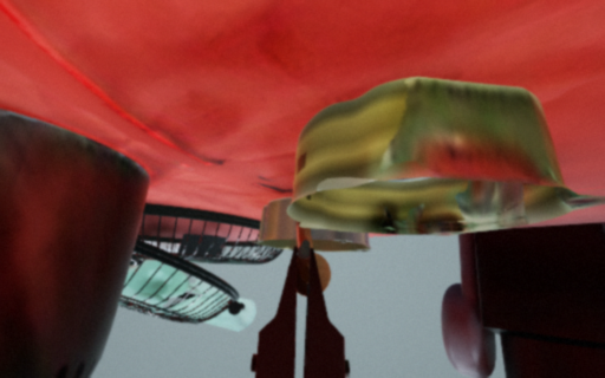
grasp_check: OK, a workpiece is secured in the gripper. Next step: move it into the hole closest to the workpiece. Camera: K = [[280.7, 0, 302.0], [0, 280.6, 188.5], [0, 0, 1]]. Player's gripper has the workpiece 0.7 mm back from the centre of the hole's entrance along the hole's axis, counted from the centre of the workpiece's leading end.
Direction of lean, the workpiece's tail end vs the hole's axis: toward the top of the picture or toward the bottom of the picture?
Up
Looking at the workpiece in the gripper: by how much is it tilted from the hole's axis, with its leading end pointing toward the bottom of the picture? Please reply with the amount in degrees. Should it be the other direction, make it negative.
+7
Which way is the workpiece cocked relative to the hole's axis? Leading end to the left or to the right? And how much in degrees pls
Right, 2°
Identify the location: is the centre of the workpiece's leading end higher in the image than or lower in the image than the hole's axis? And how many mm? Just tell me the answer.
Higher, 9.2 mm
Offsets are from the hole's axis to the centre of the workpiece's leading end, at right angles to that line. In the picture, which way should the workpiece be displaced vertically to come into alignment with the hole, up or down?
Down
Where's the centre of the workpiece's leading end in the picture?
x=304, y=252
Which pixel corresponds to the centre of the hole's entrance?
x=309, y=273
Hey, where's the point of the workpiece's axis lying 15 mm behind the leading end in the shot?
x=305, y=245
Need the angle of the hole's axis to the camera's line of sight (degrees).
5°
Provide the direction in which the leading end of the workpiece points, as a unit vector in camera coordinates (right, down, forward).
[-0.03, 0.40, 0.92]
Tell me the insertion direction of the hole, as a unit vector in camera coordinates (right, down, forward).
[-0.06, 0.29, 0.96]
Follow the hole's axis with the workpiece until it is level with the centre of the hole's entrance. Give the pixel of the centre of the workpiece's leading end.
x=304, y=252
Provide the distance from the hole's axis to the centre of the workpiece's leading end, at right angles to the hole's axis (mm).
9.5 mm
